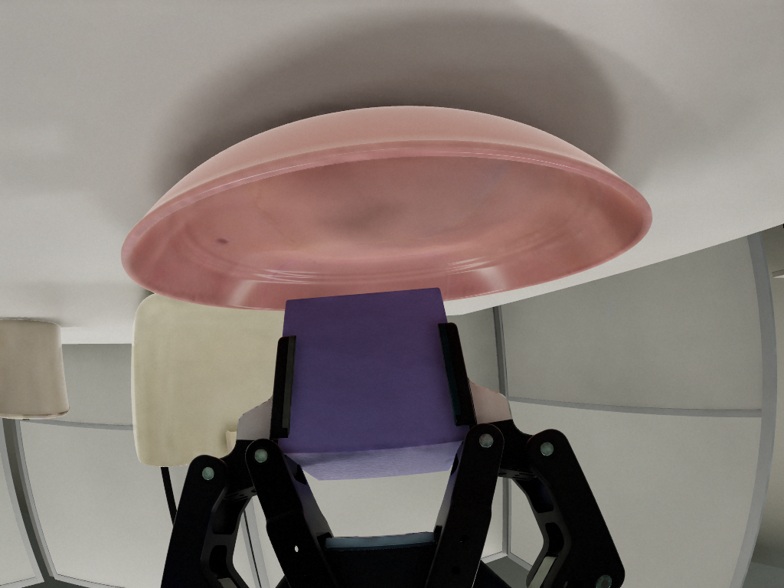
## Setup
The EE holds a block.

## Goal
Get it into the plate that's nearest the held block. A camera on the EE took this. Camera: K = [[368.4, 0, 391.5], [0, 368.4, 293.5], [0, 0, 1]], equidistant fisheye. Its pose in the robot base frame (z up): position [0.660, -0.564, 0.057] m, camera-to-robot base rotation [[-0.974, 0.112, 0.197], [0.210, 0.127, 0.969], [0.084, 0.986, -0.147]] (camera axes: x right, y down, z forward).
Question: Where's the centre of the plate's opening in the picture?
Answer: (389, 279)

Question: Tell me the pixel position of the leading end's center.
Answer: (368, 332)

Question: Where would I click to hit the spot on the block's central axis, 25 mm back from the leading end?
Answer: (371, 383)

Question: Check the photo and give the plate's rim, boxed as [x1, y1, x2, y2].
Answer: [129, 158, 644, 310]

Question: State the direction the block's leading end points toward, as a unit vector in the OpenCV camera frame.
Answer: [-0.08, -0.79, 0.60]

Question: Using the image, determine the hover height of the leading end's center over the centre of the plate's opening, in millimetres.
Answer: 19.6

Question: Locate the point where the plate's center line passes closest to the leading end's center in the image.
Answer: (393, 327)

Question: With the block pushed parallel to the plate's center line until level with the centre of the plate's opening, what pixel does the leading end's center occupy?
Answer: (364, 288)

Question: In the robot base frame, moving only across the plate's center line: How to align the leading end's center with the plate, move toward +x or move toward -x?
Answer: -x

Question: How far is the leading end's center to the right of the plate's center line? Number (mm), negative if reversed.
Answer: -10.8

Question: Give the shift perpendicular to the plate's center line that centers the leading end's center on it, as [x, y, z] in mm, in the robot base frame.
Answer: [-14.7, -14.9, 0.0]

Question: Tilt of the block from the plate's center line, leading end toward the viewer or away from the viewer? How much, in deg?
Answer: 29° away

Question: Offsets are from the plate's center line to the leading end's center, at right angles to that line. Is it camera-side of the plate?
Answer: No.

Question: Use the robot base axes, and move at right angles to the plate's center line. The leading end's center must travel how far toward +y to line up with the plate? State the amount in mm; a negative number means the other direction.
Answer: -14.9

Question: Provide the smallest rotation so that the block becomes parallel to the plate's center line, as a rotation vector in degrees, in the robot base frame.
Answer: [-28, 7, 0]

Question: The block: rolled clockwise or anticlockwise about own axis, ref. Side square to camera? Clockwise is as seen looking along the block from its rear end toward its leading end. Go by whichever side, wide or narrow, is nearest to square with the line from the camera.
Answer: Anticlockwise
